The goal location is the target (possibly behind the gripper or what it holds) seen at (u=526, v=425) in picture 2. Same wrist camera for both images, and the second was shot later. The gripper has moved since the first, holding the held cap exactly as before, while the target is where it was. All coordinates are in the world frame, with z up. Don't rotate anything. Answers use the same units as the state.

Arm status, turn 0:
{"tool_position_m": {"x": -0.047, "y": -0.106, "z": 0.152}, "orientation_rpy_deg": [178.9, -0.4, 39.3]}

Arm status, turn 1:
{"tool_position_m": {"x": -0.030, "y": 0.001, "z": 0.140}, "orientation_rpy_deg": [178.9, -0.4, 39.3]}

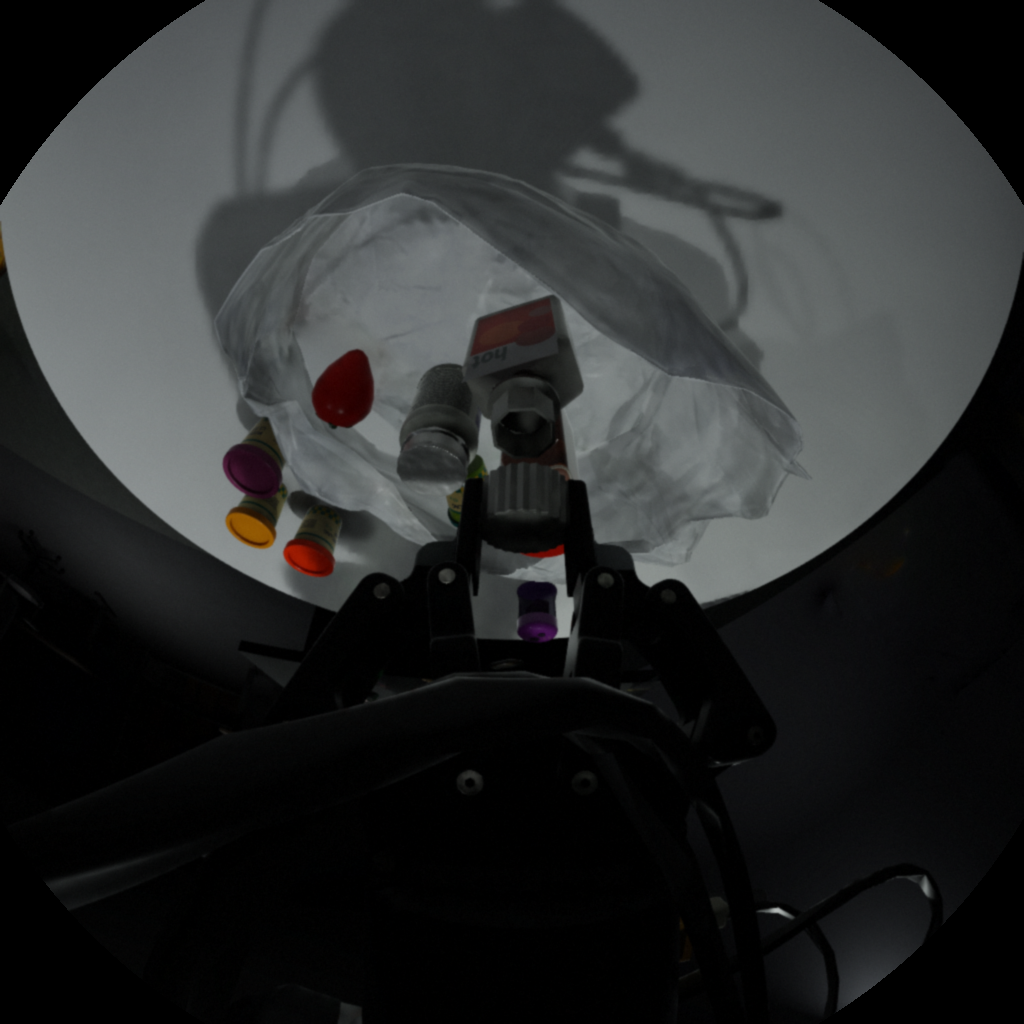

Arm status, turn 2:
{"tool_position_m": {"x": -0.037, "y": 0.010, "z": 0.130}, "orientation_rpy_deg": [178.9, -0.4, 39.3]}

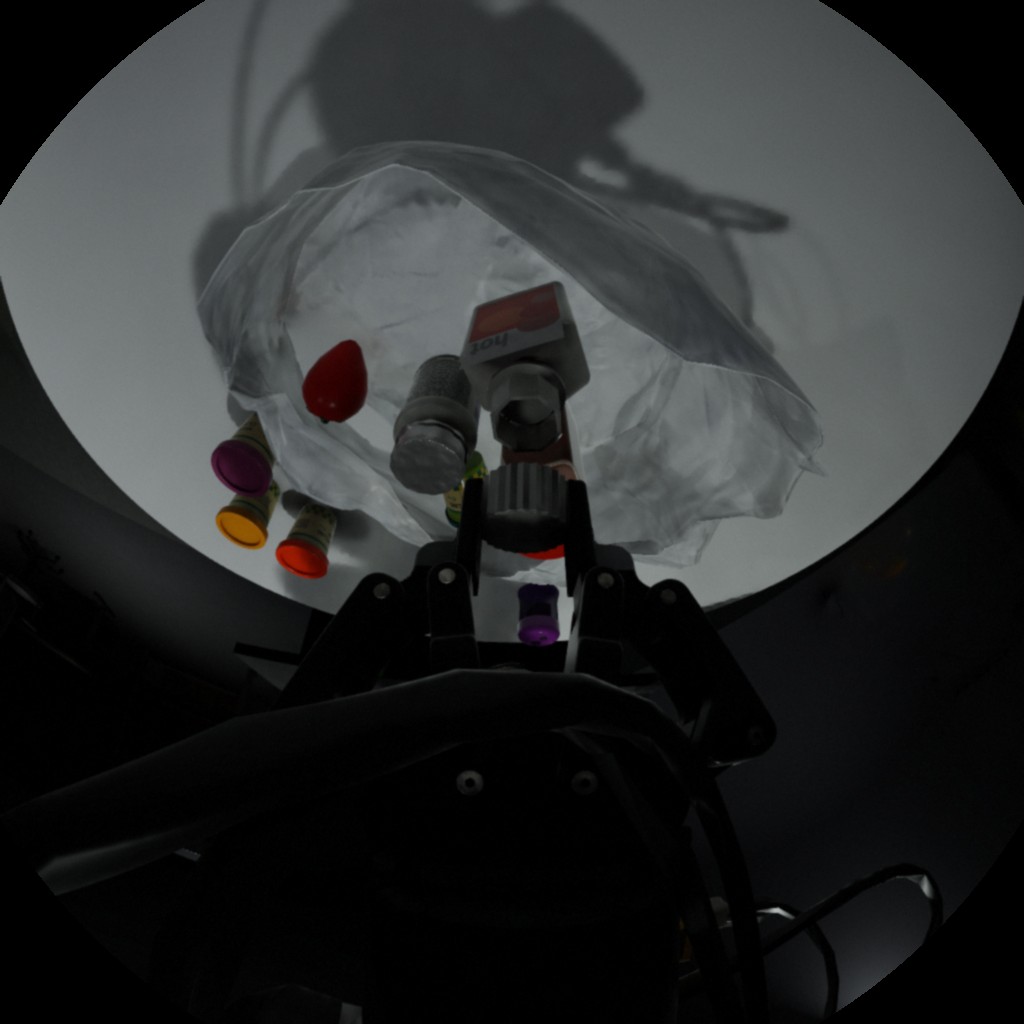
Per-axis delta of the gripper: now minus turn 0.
{"x": 0.010, "y": 0.116, "z": -0.022}

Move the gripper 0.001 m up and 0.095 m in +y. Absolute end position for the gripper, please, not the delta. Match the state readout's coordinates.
{"x": -0.037, "y": 0.105, "z": 0.131}

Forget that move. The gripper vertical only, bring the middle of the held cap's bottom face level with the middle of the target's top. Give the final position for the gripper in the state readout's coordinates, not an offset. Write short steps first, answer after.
Now at {"x": -0.037, "y": 0.010, "z": 0.130}
Move by {"x": 0.000, "y": 0.000, "z": -0.017}
x: -0.037 + 0.000 = -0.037
y: 0.010 + 0.000 = 0.010
z: 0.130 - 0.017 = 0.113
=> {"x": -0.037, "y": 0.010, "z": 0.113}

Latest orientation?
[178.9, -0.4, 39.3]
